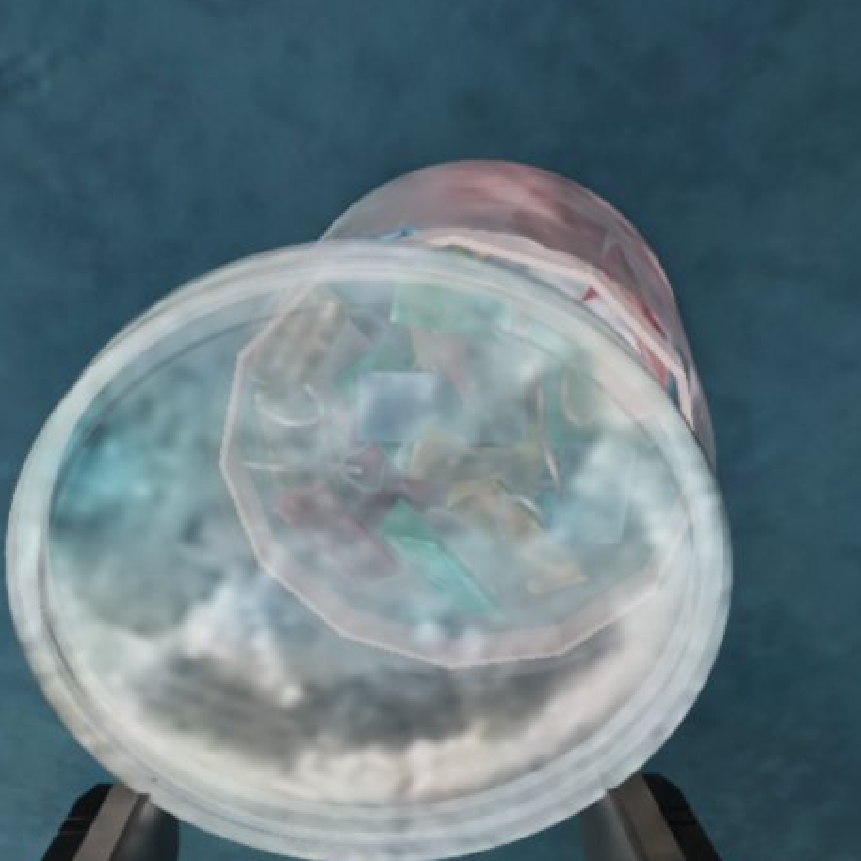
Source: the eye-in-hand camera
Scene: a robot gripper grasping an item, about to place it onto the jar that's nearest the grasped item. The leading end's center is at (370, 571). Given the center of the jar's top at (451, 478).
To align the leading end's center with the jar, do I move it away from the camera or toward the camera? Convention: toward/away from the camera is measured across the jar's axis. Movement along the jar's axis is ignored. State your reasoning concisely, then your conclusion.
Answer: Leading end at (370, 571), jar at (451, 478)
Gap along the axis ≈ 43.1 mm
Pushed straight on, it lands at (410, 445)
Its miss has a component of 21.1 px toward the camera
Scale that way ≈ 4.58 px/mm
Offset = 21.1 / 4.58 = 4.6 mm
=> Away

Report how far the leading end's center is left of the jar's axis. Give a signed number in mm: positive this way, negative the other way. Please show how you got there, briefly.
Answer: Leading end at (370, 571), jar at (451, 478)
Gap along the axis ≈ 43.1 mm
Pushed straight on, it lands at (410, 445)
Its miss has a component of 48.0 px left
Scale that way ≈ 5.21 px/mm
Offset = 48.0 / 5.21 = 9.2 mm
=> +9.2

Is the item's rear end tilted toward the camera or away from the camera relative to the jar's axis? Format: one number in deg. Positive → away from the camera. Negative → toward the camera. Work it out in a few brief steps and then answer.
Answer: If it were straight, the item would be seen about 36° from end-on
It's seen about 34° from end-on
Its rear end leans 36 - 34 = 2° toward the camera, so its leading end points away from the camera
=> -2

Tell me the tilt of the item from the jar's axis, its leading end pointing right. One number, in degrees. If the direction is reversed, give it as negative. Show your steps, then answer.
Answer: Leading end at (370, 571)
10 mm back along its center line: (369, 610)
If it were straight, that would be at (358, 610)
The difference has a component of 10.8 px right
At about 6.99 px/mm, that's 10.8 / 6.99 = 1.5 mm
Its rear end leans asin(1.5 / 10) = 9° that way, so its leading end points left
=> -9
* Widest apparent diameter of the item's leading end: 674 px
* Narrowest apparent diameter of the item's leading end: 568 px
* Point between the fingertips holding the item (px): (379, 793)
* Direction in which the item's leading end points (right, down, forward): [0.01, -0.48, 0.88]
